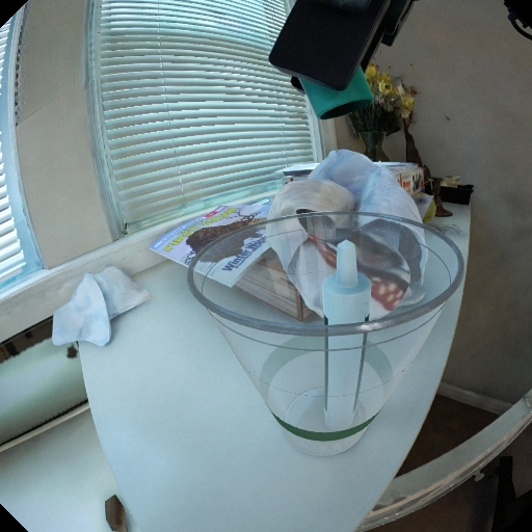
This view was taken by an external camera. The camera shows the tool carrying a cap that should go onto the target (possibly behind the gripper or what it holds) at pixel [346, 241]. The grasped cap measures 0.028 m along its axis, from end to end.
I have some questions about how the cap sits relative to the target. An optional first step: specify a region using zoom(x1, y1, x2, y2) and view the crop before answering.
zoom(220, 30, 440, 250)
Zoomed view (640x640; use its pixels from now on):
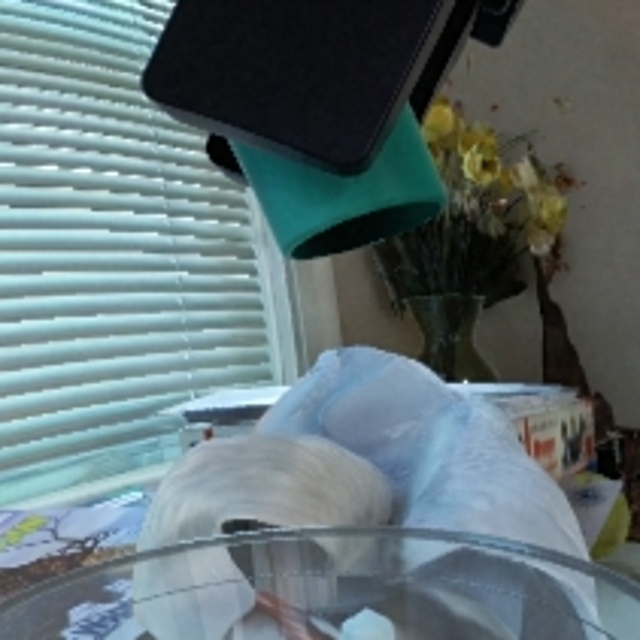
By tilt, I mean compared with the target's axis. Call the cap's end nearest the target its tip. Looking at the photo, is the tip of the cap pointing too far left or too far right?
It's pointing too far right.
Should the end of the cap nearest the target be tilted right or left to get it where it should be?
left
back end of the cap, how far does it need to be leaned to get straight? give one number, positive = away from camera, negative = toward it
-4°
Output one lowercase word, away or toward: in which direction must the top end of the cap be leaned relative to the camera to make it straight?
toward
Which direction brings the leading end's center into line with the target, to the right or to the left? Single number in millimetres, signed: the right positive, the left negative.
-3.4
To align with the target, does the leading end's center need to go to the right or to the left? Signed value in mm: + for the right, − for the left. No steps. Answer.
-3.4
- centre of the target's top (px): [367, 613]
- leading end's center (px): [367, 233]
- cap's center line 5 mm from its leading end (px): [349, 191]
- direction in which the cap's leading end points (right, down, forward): [0.32, 0.91, 0.25]
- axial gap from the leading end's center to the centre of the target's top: 41.9 mm
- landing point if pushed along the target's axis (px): [396, 619]
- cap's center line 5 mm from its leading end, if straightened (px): [359, 188]
